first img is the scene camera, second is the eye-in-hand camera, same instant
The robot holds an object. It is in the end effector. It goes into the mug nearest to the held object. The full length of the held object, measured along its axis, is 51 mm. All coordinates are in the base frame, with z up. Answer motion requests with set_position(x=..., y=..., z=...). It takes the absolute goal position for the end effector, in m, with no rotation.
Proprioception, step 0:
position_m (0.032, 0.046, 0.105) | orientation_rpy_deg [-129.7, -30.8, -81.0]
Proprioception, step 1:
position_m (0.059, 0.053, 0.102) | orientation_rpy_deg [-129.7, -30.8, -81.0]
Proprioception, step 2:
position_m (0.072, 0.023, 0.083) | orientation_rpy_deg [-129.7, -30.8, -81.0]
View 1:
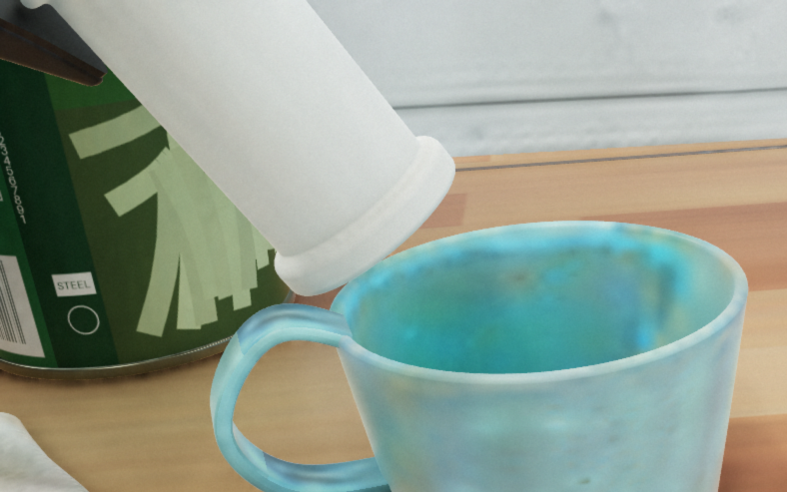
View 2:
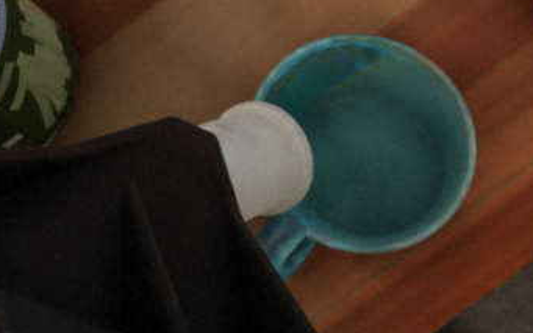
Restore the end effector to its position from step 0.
set_position(x=0.032, y=0.046, z=0.105)

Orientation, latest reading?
[-129.7, -30.8, -81.0]
